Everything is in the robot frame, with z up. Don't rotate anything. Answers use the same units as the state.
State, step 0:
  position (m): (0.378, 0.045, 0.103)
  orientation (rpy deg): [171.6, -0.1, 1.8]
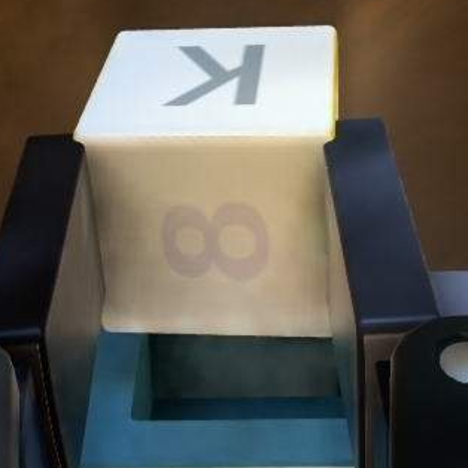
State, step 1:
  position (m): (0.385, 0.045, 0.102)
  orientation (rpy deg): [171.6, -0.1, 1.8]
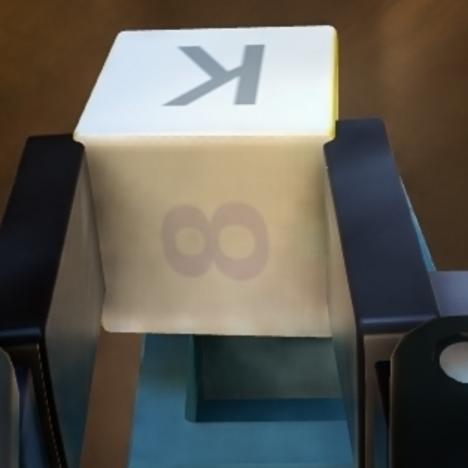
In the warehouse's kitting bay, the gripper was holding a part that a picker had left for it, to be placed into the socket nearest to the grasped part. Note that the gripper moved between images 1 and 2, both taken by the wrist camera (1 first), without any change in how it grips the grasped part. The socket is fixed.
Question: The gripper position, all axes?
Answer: (0.385, 0.045, 0.102)

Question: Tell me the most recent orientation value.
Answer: [171.6, -0.1, 1.8]

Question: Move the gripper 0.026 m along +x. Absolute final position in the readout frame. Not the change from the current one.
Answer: (0.411, 0.045, 0.102)
